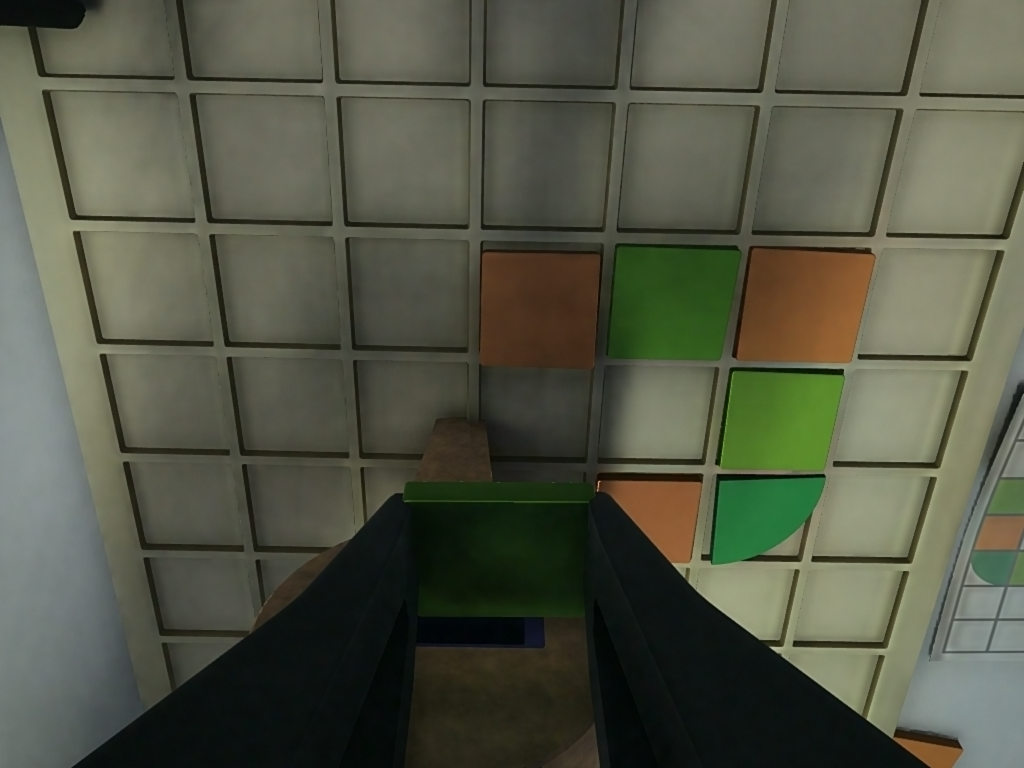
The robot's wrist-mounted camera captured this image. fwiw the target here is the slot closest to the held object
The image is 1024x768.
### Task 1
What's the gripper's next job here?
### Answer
Swing the held object's back end 13.3° away from the camera, pivoting on its leading end. Shift the held object 10.4 mm left and 4.4 mm away from the camera. Then slide it straight in.
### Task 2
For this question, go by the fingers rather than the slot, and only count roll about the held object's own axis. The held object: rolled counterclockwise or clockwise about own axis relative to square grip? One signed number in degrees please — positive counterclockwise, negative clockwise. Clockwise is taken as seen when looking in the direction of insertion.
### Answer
-0.3
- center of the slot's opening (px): (435, 628)
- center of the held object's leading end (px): (501, 607)
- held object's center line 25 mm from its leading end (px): (503, 497)
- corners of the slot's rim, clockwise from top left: (350, 613), (524, 615), (525, 644), (342, 642)
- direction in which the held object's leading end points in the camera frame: [-0.02, 0.77, 0.64]
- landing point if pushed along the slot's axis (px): (500, 646)
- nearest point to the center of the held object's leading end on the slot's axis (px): (434, 589)
